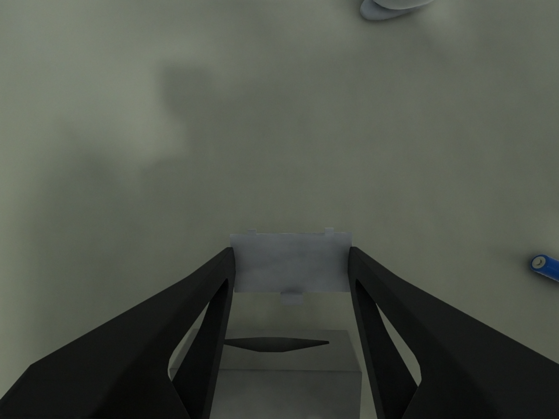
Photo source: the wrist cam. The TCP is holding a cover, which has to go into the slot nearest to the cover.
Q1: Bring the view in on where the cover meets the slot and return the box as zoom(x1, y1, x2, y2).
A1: zoom(160, 159, 420, 419)
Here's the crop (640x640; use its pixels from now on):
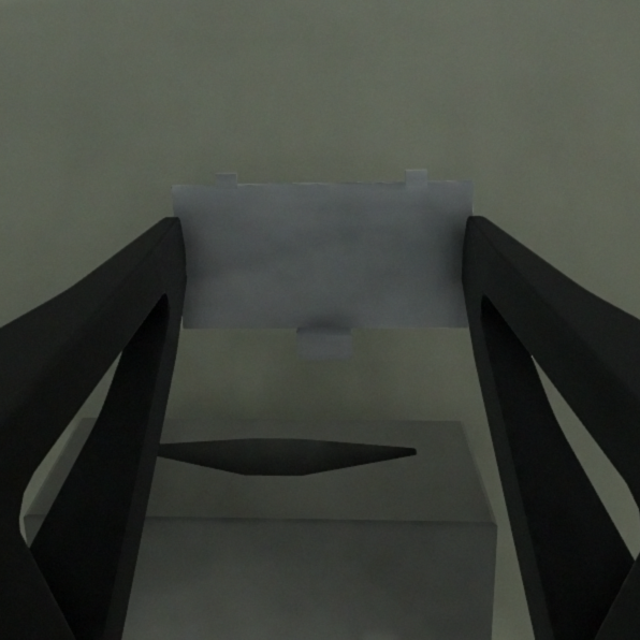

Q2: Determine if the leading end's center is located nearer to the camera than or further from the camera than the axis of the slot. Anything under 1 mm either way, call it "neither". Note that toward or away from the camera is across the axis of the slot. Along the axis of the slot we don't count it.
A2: nearer

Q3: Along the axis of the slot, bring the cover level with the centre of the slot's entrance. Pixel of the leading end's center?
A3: [326, 475]

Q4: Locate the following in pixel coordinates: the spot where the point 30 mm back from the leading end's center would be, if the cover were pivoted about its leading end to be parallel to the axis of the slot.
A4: [322, 214]

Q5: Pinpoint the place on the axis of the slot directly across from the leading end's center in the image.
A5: [269, 339]

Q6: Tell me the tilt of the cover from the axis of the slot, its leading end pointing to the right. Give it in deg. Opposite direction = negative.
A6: 0

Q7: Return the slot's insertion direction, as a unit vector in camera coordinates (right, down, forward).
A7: [0.03, 0.98, 0.22]

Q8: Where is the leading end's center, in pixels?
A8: [324, 353]

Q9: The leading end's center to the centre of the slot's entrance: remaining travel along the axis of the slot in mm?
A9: 29.2 mm

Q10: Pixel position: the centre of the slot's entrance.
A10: [274, 456]

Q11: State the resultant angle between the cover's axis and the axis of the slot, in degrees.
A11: 1 deg
